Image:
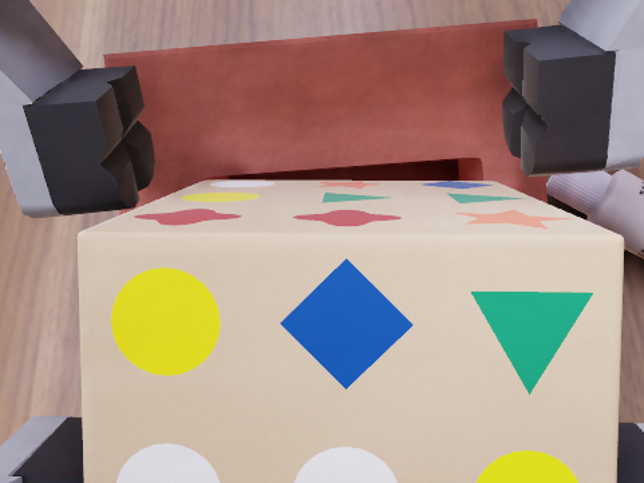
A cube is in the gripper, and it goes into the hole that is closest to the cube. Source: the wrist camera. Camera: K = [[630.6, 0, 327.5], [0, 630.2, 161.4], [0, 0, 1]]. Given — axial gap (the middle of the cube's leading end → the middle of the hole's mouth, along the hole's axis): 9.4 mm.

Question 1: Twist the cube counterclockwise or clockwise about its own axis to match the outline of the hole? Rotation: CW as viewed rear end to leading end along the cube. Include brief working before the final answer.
Across its leading end, its midline runs from (204, 322) to (494, 326)
Matched to the hole, that would run from (204, 333) to (494, 314)
So it's rolled about 4° clockwise
So: counterclockwise

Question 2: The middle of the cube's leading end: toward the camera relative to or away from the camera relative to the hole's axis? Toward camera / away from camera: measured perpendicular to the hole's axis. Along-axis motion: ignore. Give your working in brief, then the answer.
Leading end at (348, 324), hole at (350, 305)
Gap along the axis ≈ 9.4 mm
Pushed straight in, it lands at (348, 309)
Its miss has a component of 3.8 px away from the camera
Scale that way ≈ 4.71 px/mm
Offset = 3.8 / 4.71 = 0.8 mm
So: away

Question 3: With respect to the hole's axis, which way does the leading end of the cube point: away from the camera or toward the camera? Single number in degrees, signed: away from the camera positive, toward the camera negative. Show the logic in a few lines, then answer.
If it were straight, the cube would be seen about 19° from end-on
It's seen about 18° from end-on
Its rear end leans 19 - 18 = 1° toward the camera, so its leading end points away from the camera
So: +1

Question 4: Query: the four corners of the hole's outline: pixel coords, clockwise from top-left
(199, 177), (482, 156), (499, 432), (224, 448)

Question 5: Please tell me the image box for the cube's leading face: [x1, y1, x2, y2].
[202, 179, 497, 467]

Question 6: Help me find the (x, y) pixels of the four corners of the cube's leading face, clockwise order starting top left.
(202, 179), (497, 180), (492, 467), (205, 461)

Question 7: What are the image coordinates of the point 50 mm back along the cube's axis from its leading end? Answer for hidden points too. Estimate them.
(346, 465)

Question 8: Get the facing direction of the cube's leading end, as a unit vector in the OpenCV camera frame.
[0.04, -0.07, 1.00]

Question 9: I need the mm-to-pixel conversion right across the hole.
4.8

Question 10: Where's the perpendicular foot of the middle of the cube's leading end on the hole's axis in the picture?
(350, 320)

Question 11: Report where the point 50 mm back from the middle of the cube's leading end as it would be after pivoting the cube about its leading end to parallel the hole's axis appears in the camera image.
(347, 467)
